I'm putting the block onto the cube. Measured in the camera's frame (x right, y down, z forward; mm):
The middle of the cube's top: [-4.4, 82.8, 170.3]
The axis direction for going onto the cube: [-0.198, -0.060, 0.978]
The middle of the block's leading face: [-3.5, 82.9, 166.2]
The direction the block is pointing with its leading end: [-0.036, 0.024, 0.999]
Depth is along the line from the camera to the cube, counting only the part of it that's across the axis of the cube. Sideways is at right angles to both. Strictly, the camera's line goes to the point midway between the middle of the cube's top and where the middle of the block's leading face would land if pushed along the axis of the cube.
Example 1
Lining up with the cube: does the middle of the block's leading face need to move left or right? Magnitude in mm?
0 mm

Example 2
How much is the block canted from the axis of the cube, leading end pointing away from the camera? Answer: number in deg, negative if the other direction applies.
7.5

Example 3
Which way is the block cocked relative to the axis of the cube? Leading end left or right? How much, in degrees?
Right, 7.5 deg
